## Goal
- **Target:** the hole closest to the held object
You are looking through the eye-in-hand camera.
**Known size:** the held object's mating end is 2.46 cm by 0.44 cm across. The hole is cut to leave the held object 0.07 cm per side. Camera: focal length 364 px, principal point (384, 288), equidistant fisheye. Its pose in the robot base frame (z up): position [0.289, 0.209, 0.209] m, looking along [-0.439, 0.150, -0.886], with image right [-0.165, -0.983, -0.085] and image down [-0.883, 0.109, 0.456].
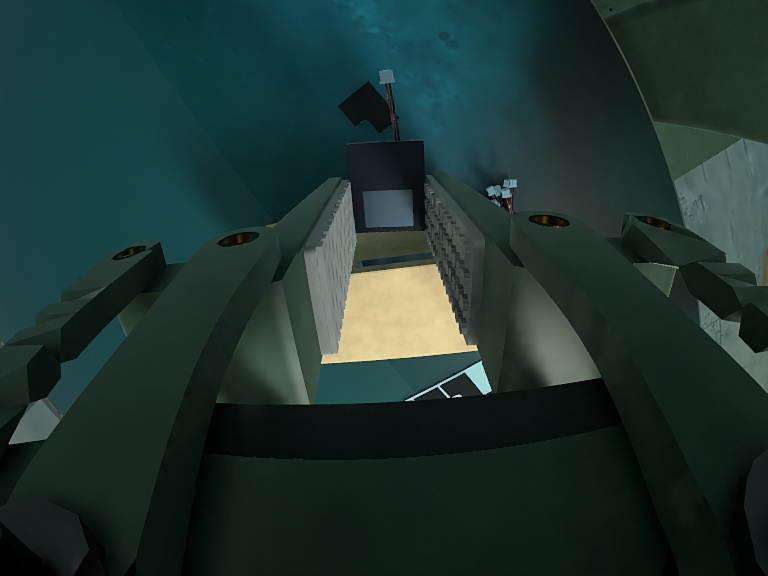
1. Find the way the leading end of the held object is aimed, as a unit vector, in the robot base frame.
[-0.99, 0.11, -0.05]
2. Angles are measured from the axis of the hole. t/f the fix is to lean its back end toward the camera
false
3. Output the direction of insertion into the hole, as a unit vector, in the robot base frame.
[-1.00, 0.00, 0.00]
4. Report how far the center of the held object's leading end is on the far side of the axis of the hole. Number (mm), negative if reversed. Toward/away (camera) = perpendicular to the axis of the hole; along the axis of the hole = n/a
-3
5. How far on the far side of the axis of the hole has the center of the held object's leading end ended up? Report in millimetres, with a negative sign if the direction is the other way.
-3
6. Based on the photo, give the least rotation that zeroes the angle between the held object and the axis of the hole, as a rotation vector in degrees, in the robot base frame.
[0, 3, 6]
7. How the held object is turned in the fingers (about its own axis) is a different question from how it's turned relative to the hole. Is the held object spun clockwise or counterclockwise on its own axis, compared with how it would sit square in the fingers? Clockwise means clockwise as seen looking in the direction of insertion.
clockwise
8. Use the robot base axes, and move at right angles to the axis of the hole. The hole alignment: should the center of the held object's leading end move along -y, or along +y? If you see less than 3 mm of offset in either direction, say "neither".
neither
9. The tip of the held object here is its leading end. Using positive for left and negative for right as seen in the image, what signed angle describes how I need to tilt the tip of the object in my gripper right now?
-5.7°
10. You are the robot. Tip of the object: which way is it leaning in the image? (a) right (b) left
b
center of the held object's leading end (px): (390, 229)
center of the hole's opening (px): (395, 259)
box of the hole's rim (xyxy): [359, 252, 431, 267]
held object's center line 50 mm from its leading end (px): (380, 81)
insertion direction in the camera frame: [0.16, 0.88, 0.44]
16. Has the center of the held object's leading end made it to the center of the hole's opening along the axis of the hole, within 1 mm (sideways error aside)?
no
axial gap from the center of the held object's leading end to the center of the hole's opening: 12 mm
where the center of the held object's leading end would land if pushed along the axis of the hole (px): (395, 262)
